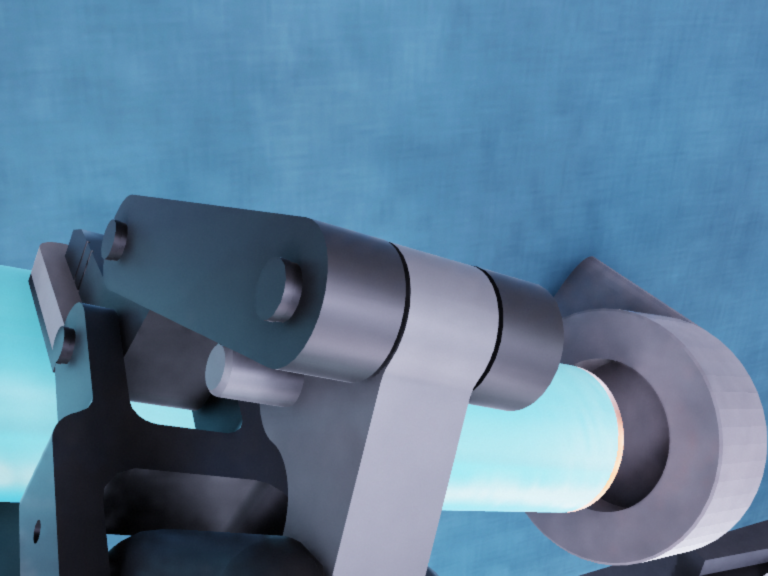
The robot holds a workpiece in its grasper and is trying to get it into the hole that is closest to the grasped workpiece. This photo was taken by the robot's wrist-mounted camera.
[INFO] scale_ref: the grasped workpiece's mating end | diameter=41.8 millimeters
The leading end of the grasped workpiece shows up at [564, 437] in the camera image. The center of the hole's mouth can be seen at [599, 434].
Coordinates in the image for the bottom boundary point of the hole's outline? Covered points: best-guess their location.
[605, 512]

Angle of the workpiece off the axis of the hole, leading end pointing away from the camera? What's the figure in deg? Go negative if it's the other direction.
-5

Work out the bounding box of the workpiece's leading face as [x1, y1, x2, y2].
[510, 365, 625, 512]

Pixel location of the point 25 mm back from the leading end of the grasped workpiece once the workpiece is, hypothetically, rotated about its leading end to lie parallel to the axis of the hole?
[511, 440]

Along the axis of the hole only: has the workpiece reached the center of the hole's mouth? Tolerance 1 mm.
no

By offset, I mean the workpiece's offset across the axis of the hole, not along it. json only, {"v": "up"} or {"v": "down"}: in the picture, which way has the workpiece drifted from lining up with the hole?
{"v": "down"}

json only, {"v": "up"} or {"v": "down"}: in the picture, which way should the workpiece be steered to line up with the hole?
{"v": "up"}

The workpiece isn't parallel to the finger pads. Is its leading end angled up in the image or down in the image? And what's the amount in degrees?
0°

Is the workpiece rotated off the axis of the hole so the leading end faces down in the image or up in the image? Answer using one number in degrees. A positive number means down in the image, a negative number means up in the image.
+5

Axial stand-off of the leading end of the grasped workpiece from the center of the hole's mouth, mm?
18 mm

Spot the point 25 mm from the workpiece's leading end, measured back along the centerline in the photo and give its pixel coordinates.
[504, 431]

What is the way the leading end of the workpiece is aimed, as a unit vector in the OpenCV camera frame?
[0.77, 0.17, 0.61]

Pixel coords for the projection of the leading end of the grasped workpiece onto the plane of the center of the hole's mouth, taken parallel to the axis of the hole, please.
[598, 436]

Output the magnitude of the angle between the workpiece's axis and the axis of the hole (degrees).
7
